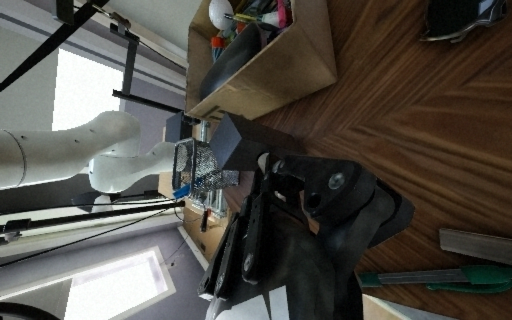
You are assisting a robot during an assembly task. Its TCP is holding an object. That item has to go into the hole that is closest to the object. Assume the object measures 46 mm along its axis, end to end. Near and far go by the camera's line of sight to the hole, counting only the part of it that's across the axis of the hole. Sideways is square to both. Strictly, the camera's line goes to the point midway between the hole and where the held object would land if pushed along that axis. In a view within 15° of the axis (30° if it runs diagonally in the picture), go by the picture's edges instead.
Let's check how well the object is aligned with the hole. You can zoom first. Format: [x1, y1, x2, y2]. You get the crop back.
[200, 110, 300, 210]
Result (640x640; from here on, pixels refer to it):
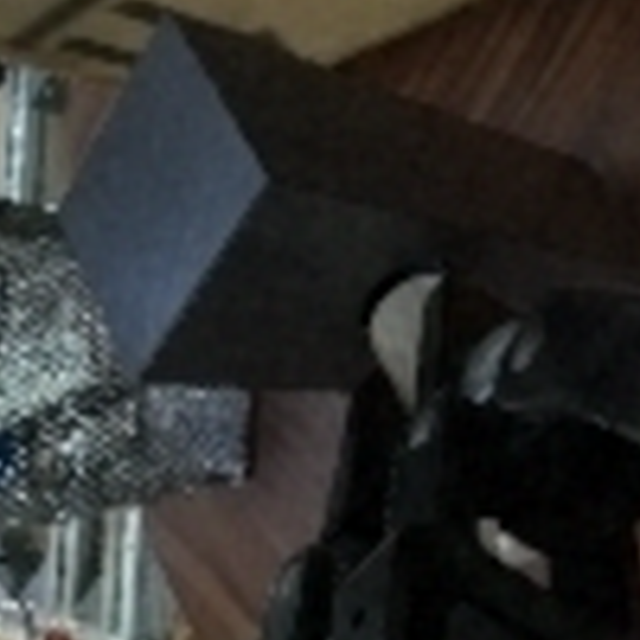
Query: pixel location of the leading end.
(412, 309)
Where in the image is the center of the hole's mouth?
(406, 296)
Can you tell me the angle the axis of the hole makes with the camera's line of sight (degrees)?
59 degrees
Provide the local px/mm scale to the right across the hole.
5.8
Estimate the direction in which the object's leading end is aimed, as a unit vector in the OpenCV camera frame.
[-0.39, -0.70, 0.60]
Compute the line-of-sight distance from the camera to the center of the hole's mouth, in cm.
16.6 cm
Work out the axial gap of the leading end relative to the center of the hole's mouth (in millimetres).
3 mm
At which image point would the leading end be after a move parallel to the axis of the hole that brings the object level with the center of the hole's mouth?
(403, 296)
